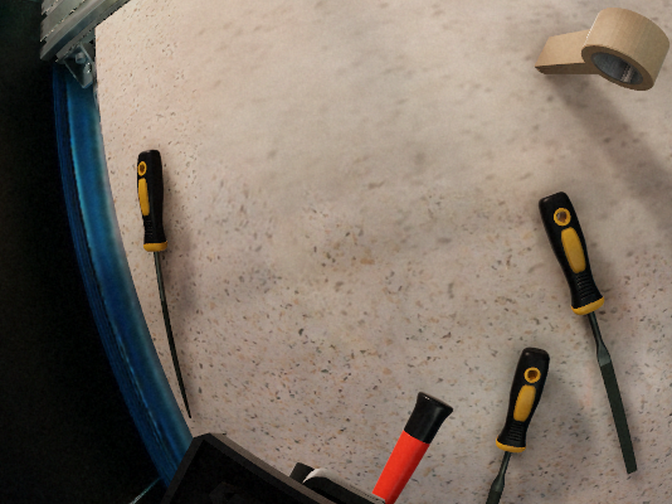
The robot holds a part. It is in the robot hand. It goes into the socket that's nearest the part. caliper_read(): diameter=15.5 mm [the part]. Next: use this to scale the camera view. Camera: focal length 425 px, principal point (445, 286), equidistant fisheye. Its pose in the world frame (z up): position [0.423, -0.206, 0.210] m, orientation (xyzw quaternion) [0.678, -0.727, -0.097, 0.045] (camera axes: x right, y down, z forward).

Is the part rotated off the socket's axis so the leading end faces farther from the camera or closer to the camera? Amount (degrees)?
23° farther

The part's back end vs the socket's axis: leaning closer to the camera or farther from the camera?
Closer

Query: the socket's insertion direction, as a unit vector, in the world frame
[0.86, -0.51, 0.00]

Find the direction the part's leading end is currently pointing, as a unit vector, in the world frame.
[0.77, -0.50, -0.39]

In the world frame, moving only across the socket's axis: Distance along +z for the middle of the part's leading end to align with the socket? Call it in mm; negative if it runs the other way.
-10.8

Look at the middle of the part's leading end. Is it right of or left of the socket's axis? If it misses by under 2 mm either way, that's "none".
Left

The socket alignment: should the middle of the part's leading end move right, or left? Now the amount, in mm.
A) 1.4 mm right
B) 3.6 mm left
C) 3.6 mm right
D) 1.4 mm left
C

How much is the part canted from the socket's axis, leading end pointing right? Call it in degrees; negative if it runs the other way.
-1

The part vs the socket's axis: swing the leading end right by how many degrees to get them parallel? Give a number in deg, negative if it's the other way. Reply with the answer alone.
+1

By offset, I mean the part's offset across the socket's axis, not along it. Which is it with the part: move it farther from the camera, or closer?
Move it farther from the camera, 11.5 mm.

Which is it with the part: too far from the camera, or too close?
Too close to the camera, 11.5 mm.

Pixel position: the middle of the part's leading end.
(437, 398)

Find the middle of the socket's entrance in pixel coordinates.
(616, 68)

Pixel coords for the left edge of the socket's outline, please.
(594, 57)

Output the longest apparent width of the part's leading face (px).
39

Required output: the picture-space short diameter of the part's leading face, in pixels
2

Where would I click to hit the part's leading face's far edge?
(438, 397)

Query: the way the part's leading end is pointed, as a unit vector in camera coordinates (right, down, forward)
[0.46, -0.87, 0.19]

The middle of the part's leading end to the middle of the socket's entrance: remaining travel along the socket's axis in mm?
146.9 mm

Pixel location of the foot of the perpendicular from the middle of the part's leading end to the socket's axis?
(451, 392)

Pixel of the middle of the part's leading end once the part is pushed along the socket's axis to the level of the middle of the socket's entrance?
(613, 53)
